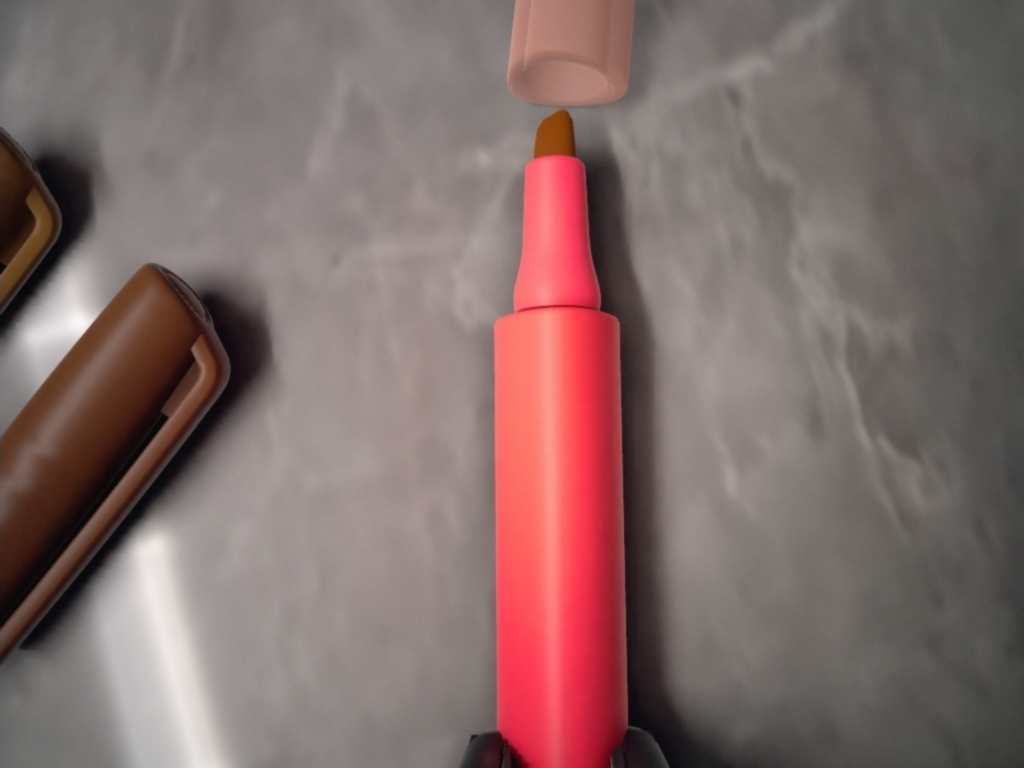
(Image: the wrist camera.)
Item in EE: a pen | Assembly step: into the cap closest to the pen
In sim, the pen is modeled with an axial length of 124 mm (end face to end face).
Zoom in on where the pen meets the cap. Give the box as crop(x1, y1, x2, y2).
crop(350, 10, 670, 330)
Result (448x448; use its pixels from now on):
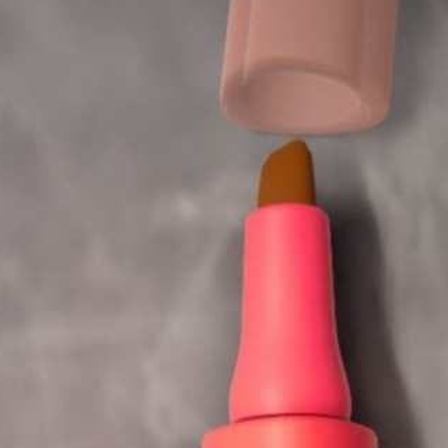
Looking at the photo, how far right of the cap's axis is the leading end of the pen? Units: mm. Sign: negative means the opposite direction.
-0.5
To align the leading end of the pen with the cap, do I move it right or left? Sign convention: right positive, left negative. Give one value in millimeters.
0.5
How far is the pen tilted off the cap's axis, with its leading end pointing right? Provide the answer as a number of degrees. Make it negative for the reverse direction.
-6
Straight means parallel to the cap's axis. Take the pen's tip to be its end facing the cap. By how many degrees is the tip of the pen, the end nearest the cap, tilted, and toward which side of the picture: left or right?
6° to the left
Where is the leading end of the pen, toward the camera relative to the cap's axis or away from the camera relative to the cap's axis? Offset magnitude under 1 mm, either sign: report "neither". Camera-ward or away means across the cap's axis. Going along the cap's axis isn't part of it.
toward
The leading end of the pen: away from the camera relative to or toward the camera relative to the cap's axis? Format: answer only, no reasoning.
toward
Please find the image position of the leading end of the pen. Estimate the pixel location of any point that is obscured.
(290, 138)
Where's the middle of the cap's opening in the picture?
(299, 101)
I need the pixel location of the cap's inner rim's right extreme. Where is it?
(358, 106)
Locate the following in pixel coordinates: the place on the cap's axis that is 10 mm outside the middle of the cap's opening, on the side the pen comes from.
(289, 208)
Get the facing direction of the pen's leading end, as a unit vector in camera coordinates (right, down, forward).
[-0.01, -1.00, 0.09]
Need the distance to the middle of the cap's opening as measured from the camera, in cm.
11.1 cm
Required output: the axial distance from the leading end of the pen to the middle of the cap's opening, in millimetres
4.3
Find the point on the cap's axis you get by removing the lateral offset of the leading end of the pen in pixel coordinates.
(295, 147)
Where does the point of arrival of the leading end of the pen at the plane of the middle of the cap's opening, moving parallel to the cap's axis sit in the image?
(295, 91)
